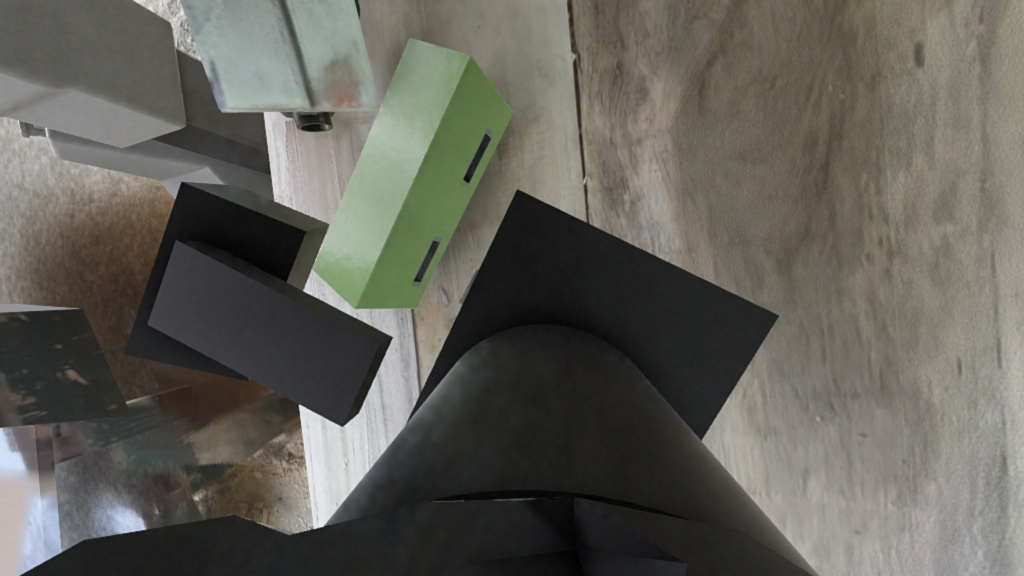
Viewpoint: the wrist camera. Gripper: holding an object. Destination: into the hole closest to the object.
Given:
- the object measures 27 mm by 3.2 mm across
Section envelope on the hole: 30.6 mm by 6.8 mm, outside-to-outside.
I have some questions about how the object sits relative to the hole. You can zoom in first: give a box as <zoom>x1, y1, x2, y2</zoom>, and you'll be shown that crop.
<zoom>390, 230, 510, 350</zoom>
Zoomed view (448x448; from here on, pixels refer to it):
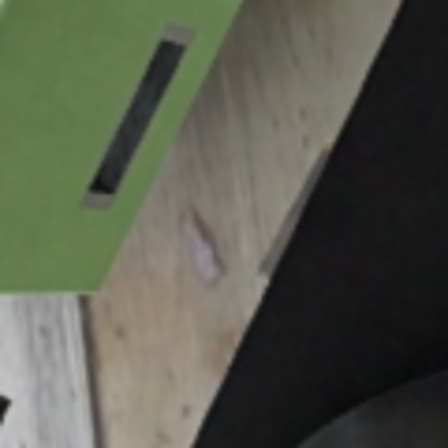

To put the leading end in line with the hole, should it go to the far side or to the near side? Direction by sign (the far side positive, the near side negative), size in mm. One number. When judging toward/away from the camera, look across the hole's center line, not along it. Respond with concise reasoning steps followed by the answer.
Leading end at [294, 208], hole at [137, 118]
Gap along the axis ≈ 33.1 mm
Pushed straight in, it lands at [165, 117]
Its miss has a component of 21.8 px to the far side
Scale that way ≈ 3.53 px/mm
Offset = 21.8 / 3.53 = 6.2 mm
Answer: -6.2

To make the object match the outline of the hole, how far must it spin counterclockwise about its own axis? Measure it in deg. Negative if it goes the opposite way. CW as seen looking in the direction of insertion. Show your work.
Across its leading end, its midline runs from [258, 275] to [331, 140]
Matched to the hole, that would run from [259, 275] to [330, 139]
So it's rolled about 1° clockwise
Answer: +1

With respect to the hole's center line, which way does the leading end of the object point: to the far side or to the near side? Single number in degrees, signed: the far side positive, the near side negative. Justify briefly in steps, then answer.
If it were straight, the object would be seen about 60° from end-on
It's seen about 61° from end-on
Its tail end leans 61 - 60 = 1° to the far side, so its leading end points to the near side
Answer: -1

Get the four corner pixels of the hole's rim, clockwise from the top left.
[162, 38], [187, 46], [113, 194], [87, 192]
